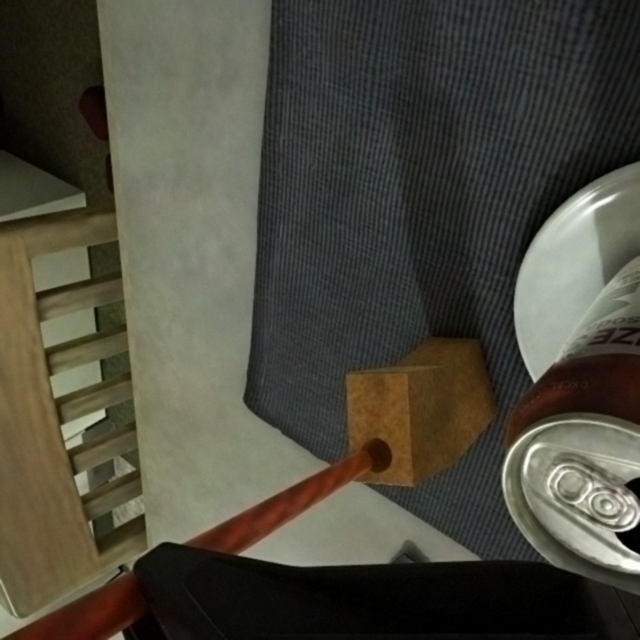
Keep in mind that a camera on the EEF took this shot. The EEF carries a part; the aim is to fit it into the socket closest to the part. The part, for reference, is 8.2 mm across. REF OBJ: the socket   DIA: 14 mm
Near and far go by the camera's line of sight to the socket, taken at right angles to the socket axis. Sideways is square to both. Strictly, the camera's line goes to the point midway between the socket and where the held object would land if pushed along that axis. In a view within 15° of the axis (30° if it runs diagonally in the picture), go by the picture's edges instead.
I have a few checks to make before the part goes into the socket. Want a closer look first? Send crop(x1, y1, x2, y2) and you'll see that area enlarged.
crop(330, 420, 430, 520)
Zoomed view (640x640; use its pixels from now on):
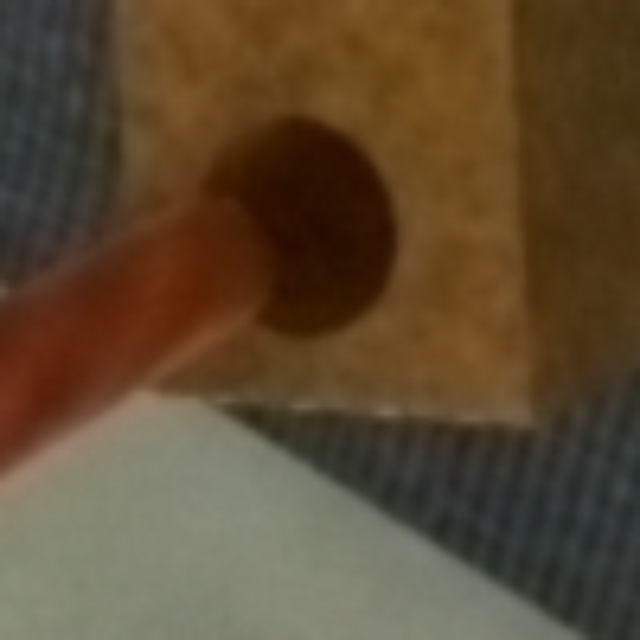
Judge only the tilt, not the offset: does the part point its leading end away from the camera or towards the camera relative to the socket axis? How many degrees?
9 degrees away
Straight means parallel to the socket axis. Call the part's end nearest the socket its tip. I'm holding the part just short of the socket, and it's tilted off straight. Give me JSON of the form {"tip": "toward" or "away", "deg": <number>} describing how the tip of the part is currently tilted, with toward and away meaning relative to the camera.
{"tip": "away", "deg": 9}
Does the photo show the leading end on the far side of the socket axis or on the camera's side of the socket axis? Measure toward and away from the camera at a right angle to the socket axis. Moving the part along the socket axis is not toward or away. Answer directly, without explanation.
far side
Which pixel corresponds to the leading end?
[211, 262]
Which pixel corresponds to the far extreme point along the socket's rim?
[205, 262]
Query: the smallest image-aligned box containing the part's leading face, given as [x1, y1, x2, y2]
[147, 196, 275, 329]
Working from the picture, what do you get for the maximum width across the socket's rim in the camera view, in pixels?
227
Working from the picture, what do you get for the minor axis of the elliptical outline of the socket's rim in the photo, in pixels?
195
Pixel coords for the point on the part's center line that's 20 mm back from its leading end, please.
[111, 321]
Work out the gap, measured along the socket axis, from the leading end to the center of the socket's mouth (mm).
8
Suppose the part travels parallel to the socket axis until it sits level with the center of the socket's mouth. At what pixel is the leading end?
[266, 240]
